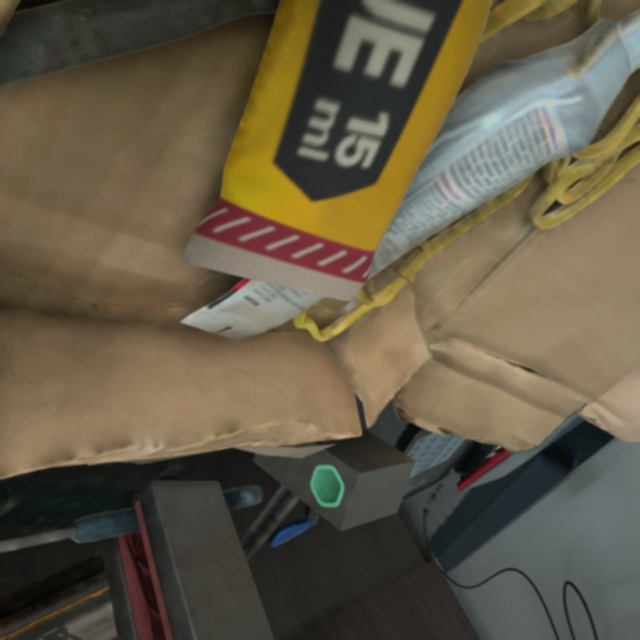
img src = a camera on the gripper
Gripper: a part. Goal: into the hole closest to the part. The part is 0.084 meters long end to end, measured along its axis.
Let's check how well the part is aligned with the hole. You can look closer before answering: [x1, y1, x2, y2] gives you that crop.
[180, 340, 410, 570]
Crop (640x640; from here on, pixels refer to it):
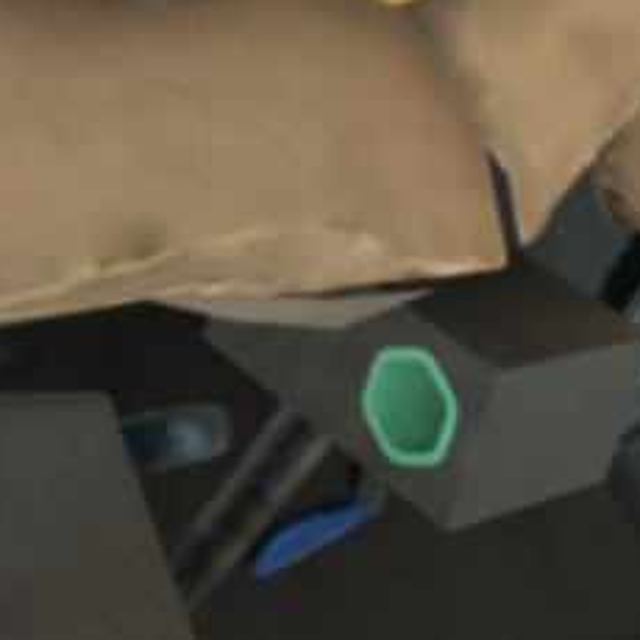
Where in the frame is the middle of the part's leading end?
[218, 427]
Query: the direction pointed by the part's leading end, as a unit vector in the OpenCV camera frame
[0.58, 0.10, 0.81]
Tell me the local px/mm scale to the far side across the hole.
6.9
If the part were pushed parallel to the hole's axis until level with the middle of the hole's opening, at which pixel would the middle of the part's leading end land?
[436, 379]
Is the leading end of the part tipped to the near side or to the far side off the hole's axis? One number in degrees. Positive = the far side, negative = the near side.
+6
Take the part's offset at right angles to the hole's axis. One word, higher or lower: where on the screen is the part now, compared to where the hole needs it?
higher
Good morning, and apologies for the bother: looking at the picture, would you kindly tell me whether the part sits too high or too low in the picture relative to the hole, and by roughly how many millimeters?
Too high, by 2 mm
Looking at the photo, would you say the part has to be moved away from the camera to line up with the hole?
Yes
